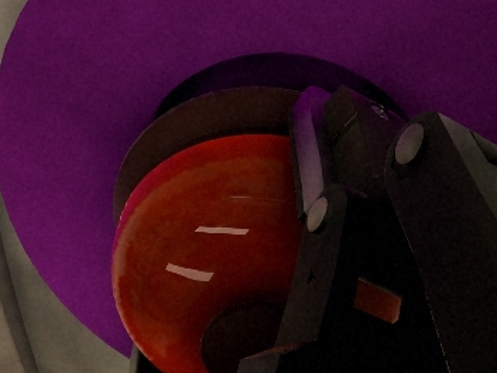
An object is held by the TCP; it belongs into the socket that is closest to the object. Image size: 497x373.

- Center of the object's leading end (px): [264, 220]

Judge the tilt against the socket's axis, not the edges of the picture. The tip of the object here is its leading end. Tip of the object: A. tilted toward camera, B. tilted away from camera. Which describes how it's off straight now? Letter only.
A

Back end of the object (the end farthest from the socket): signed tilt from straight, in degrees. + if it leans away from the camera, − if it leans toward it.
4.5°

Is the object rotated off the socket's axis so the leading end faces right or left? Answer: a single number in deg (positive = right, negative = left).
-4.8

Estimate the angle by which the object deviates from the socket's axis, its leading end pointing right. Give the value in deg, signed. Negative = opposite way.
-4.8
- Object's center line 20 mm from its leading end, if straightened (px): [253, 267]
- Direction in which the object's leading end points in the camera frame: [0.02, -0.60, 0.80]

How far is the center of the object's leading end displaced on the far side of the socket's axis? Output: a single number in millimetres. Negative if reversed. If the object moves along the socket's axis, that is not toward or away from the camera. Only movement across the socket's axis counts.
4.0

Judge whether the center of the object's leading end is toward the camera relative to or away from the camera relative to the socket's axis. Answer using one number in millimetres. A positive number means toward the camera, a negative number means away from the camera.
-4.0
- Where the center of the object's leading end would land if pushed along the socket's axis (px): [266, 212]
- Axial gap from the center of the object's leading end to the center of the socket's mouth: 4.1 mm
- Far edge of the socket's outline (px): [255, 314]
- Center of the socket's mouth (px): [280, 200]
